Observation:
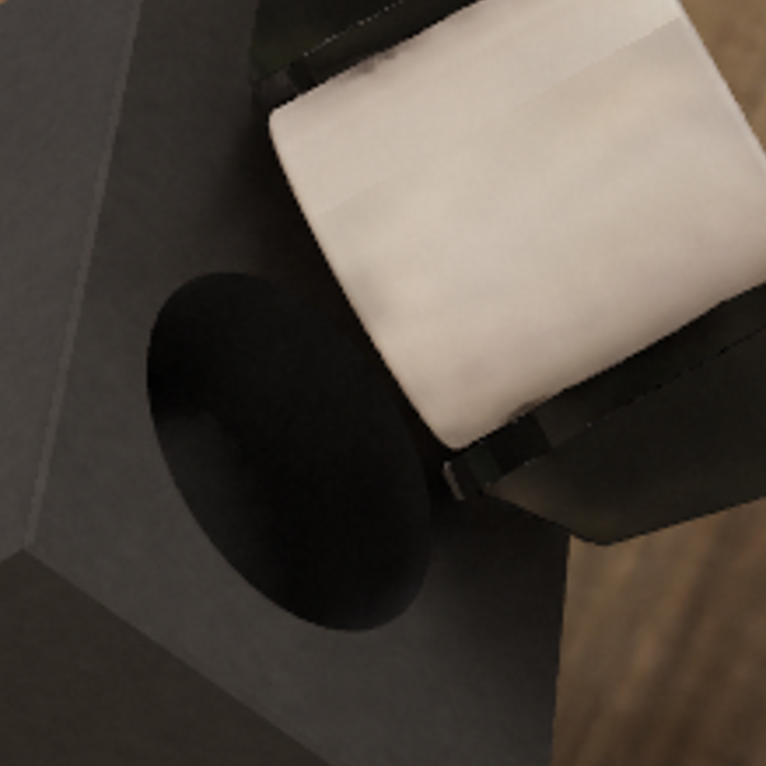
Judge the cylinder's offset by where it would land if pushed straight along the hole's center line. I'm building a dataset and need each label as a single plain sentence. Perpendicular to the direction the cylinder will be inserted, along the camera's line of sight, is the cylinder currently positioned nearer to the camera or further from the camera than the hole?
It is positioned further from the camera.
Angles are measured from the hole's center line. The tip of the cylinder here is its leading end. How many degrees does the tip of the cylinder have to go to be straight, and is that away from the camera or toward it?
28°, away from the camera
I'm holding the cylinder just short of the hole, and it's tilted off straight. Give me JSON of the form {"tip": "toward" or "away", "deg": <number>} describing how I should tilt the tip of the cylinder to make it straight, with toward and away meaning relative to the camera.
{"tip": "away", "deg": 28}
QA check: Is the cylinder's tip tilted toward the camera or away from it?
The tip is tilted 28° toward the camera.
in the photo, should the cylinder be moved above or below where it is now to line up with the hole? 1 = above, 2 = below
2
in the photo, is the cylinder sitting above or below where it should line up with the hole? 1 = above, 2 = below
1
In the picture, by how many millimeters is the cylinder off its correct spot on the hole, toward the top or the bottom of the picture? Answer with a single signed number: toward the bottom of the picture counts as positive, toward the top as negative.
-8 mm
